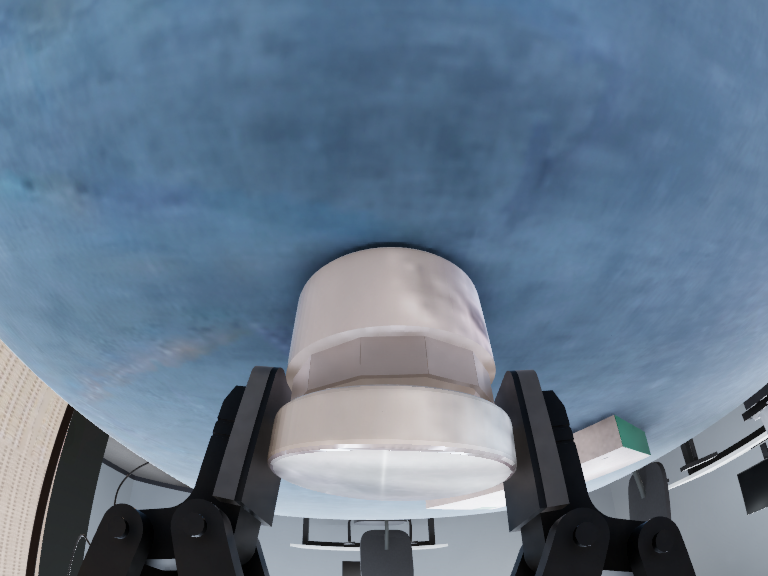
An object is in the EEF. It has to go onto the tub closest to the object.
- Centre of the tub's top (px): (392, 421)
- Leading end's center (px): (392, 435)
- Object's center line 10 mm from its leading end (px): (391, 473)
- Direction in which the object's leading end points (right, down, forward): [0.03, -0.74, 0.68]
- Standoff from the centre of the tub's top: 4.1 mm
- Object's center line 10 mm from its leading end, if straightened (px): (394, 473)
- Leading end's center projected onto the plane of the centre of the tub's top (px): (392, 420)
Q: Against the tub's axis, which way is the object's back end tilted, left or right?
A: Left
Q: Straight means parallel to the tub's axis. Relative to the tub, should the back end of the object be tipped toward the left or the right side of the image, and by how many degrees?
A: Toward the right side, 3 degrees
